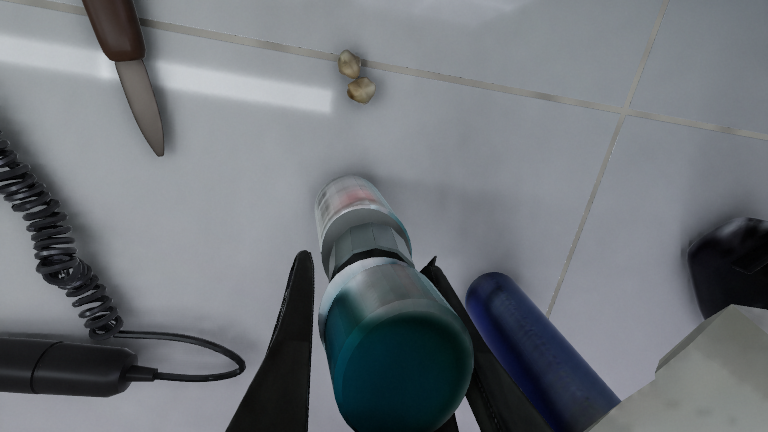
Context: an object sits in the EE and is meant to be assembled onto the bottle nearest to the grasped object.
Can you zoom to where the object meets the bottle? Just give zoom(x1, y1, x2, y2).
zoom(260, 172, 520, 432)
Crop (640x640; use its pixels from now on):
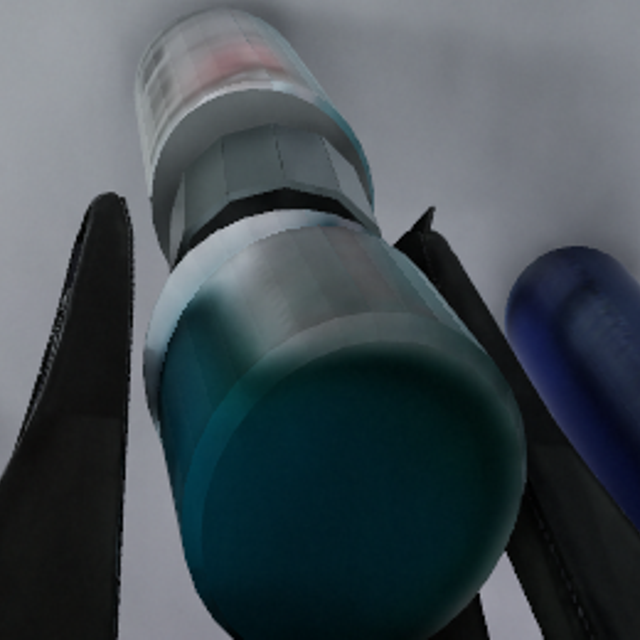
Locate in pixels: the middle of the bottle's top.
(281, 279)
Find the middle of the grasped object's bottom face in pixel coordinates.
(291, 375)
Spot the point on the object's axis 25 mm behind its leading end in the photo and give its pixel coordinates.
(347, 534)
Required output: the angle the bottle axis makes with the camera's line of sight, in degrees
32°
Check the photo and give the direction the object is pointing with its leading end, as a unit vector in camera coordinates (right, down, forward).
[-0.22, -0.30, 0.93]
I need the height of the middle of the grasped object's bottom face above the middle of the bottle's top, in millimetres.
19.5 mm
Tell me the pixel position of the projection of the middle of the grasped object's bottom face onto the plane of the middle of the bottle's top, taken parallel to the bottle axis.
(276, 286)
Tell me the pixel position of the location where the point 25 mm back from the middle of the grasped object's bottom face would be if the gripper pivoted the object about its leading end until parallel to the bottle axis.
(321, 547)
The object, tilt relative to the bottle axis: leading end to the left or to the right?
left
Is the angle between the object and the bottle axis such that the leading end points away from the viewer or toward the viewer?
away
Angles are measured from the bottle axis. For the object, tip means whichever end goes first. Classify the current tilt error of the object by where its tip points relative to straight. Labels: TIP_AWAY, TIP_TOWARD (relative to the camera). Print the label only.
TIP_AWAY
